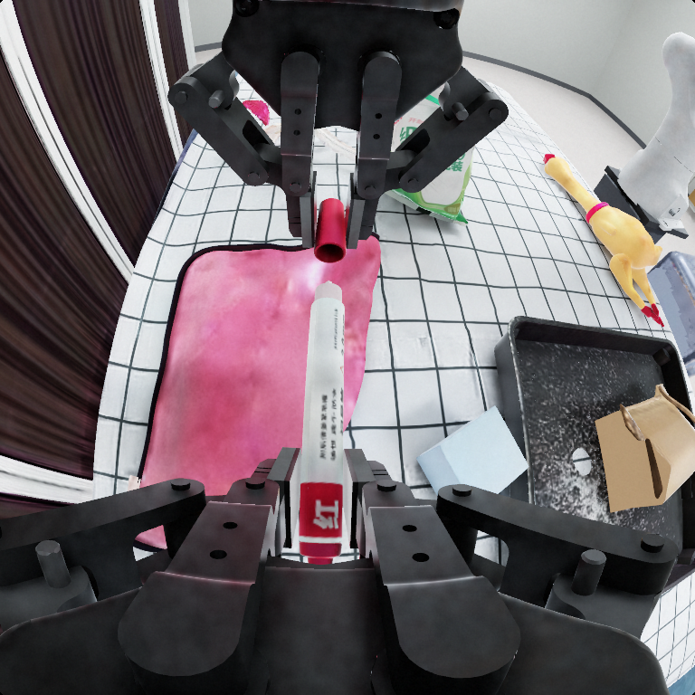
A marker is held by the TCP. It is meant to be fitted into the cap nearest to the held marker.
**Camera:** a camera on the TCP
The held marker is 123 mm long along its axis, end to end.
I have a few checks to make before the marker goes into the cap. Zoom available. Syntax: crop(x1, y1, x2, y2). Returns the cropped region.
crop(250, 200, 440, 390)
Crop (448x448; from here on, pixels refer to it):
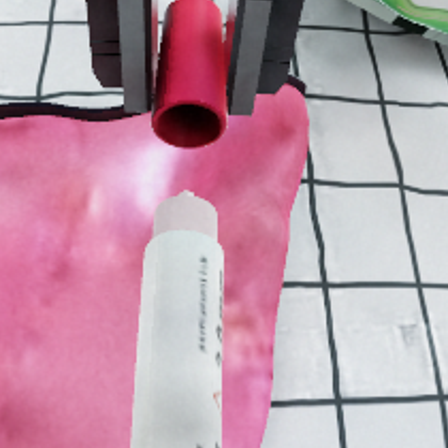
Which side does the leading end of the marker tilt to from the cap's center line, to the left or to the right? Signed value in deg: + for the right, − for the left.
1
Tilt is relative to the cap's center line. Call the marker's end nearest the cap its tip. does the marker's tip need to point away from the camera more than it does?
no
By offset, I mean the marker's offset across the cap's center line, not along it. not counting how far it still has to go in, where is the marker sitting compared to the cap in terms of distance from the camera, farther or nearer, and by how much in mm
farther, 2 mm
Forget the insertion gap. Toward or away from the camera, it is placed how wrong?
Too far away from the camera
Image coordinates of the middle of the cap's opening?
(188, 126)
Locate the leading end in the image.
(186, 192)
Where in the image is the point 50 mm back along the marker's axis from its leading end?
(177, 418)
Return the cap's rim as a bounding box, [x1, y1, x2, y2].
[156, 104, 221, 146]
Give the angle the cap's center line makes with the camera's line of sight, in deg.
49°
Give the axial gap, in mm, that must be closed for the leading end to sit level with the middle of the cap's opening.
17 mm
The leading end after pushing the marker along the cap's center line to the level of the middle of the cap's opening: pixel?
(188, 131)
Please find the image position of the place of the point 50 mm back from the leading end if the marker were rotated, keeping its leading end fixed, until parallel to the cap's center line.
(181, 426)
